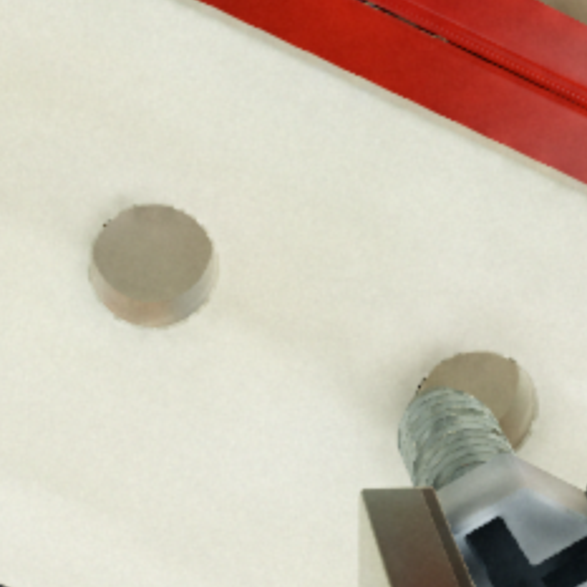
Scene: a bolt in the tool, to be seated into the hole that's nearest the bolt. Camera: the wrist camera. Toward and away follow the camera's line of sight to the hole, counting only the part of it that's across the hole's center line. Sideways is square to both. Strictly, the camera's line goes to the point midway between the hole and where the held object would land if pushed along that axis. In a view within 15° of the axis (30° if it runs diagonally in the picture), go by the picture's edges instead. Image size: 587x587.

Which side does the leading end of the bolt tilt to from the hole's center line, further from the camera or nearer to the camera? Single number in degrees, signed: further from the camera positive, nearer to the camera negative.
2

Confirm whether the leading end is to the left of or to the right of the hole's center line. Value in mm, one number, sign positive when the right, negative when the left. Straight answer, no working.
-4

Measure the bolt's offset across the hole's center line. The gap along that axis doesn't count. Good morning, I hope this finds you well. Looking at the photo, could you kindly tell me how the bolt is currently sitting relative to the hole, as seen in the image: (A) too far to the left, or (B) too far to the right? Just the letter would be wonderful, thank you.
A

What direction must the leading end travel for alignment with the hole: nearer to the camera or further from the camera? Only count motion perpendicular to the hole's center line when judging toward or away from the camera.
Further
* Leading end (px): (436, 414)
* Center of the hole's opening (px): (475, 410)
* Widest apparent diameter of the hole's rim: 123 px
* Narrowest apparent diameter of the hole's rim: 111 px
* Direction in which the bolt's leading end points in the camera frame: [-0.03, -0.32, 0.95]
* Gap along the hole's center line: 2 mm
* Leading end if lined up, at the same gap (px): (477, 416)
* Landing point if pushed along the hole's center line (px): (434, 409)
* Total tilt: 2 degrees
